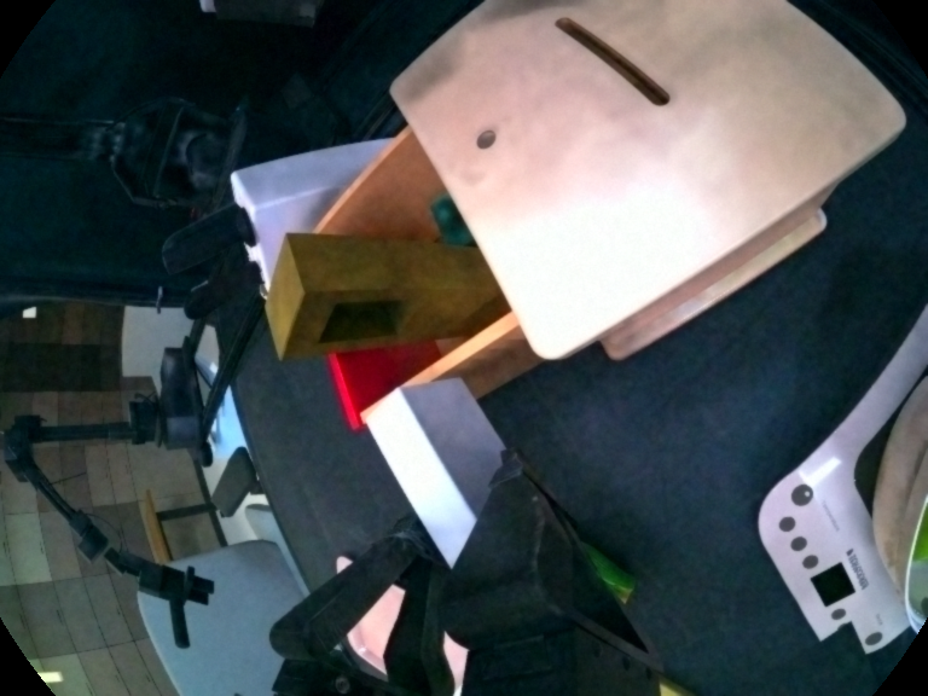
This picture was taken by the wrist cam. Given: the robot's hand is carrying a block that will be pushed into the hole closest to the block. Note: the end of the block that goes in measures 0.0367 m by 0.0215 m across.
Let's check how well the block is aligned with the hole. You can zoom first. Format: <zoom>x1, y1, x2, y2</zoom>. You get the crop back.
<zoom>230, 250, 600, 620</zoom>
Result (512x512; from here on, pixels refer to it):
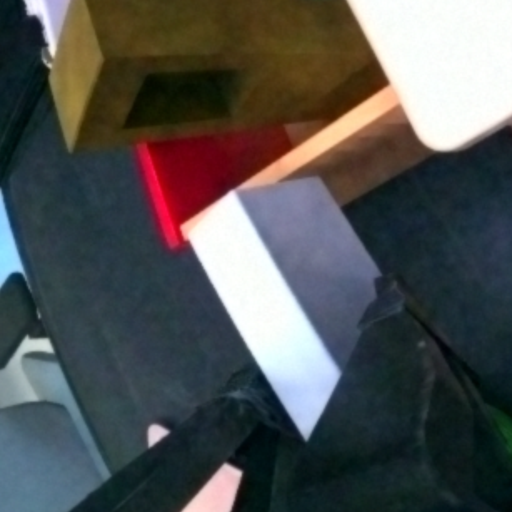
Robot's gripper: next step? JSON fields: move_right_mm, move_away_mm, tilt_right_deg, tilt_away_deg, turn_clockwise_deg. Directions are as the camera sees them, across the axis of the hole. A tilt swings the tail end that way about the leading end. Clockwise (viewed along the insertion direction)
{"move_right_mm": -2.4, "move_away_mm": -4.5, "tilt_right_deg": -3, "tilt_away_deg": 0, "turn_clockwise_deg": -12}
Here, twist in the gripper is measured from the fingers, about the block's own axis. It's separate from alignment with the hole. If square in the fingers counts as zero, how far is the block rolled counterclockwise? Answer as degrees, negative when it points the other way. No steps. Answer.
9.1
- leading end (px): (255, 203)
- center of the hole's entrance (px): (196, 97)
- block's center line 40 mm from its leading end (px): (334, 333)
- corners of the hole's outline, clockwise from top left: (147, 73), (269, 67), (233, 116), (121, 129)
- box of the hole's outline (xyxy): [121, 67, 269, 129]
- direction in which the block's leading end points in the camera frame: [-0.52, -0.79, 0.32]
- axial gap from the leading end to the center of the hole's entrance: 34.1 mm
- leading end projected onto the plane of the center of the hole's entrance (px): (206, 101)
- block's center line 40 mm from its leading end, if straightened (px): (326, 338)
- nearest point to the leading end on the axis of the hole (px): (245, 202)
